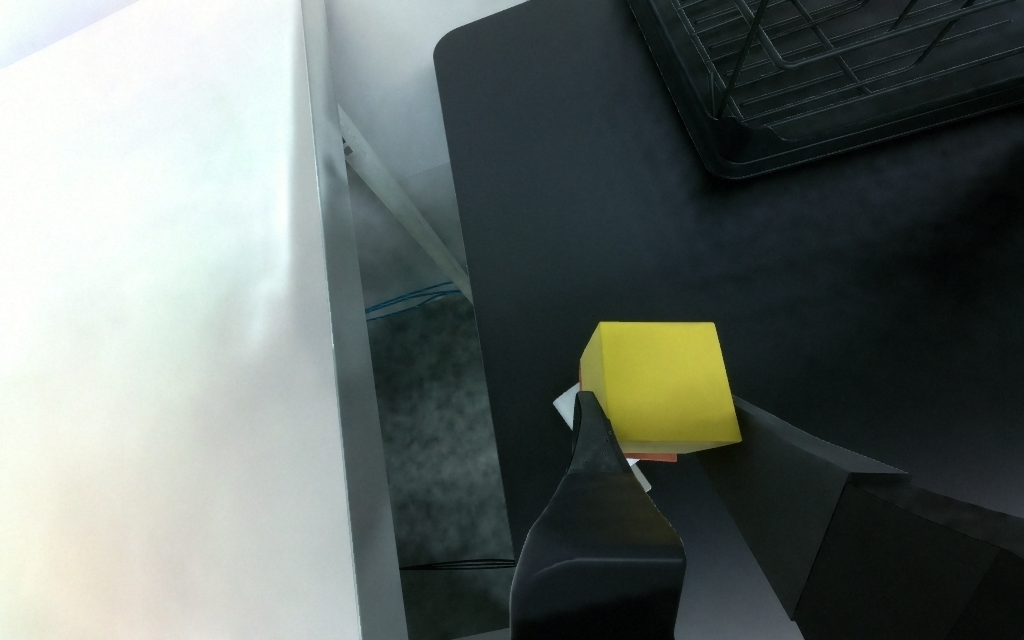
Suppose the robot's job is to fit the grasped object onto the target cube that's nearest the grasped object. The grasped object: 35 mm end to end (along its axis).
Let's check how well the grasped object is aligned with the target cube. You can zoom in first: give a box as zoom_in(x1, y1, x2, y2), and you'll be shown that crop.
zoom_in(490, 290, 700, 500)
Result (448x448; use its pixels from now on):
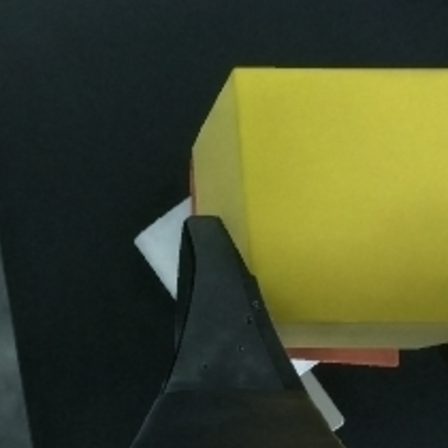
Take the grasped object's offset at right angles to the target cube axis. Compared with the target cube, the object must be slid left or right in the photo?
Left
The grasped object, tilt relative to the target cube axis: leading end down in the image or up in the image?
Down
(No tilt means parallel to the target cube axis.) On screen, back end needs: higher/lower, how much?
Lower, 7°
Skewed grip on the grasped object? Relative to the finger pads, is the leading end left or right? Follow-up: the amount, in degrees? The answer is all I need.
0 deg
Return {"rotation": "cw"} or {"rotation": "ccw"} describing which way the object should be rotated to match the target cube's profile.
{"rotation": "cw"}
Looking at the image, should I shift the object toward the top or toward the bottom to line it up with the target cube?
Shift it toward the bottom of the image.
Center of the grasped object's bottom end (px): (299, 241)
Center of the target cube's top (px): (289, 255)
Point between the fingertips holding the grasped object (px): (328, 270)
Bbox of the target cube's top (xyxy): [189, 155, 402, 368]
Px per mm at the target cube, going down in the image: 5.8
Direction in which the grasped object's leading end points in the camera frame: [0.02, 0.42, 0.91]
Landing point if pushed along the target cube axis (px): (295, 244)
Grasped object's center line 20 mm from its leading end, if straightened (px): (311, 230)
